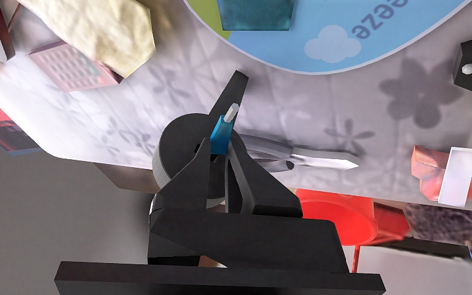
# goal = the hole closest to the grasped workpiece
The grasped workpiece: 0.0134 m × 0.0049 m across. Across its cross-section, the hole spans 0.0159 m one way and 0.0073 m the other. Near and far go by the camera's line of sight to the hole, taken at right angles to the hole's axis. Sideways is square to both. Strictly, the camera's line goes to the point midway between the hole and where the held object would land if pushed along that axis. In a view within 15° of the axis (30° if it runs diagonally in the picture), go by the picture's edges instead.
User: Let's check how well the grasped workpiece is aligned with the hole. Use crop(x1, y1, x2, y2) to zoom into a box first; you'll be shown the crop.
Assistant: crop(160, 100, 260, 200)
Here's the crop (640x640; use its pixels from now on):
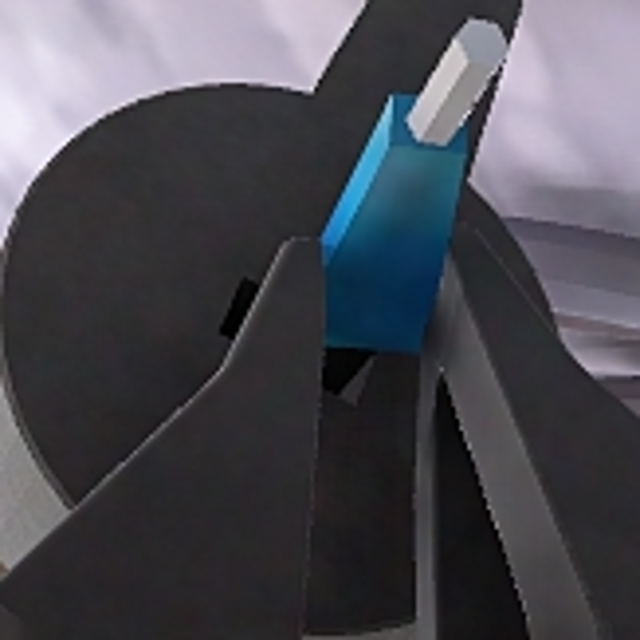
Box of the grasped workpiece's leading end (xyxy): [288, 296, 426, 360]
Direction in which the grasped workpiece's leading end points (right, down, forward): [-0.21, 0.43, 0.88]
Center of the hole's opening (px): (299, 340)
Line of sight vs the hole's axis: 33°
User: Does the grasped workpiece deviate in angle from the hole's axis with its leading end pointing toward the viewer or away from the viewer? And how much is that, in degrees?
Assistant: Away, 9°
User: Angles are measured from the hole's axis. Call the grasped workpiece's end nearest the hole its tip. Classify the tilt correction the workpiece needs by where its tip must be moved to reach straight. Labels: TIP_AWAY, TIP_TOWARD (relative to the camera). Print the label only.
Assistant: TIP_TOWARD
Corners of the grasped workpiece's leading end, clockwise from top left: (292, 296), (426, 315), (423, 360), (288, 341)
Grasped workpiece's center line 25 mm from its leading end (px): (403, 209)
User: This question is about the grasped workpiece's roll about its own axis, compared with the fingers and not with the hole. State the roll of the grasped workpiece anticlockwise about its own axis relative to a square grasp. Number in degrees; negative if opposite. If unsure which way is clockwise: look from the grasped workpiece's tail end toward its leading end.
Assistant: -1
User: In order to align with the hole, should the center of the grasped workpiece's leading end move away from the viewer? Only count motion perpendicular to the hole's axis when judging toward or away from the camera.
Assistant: Yes
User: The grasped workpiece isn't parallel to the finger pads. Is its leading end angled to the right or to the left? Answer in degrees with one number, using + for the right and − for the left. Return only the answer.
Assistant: -2
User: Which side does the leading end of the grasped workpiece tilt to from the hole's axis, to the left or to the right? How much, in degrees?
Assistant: Right, 8°
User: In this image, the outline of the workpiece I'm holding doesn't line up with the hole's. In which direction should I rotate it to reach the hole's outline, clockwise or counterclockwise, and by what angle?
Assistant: Clockwise, 17°.
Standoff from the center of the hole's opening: 9.9 mm
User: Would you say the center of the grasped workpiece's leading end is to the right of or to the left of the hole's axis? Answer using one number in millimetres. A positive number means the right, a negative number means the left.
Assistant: +3.8
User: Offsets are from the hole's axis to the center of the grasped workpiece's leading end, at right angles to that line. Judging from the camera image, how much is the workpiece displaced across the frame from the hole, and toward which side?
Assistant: 3.8 mm toward the right
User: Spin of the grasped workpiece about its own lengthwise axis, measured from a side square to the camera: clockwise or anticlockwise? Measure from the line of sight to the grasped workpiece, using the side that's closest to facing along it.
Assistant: Anticlockwise
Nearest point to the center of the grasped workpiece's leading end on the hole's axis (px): (333, 297)
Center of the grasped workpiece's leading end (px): (358, 328)
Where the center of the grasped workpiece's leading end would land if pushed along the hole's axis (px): (323, 371)
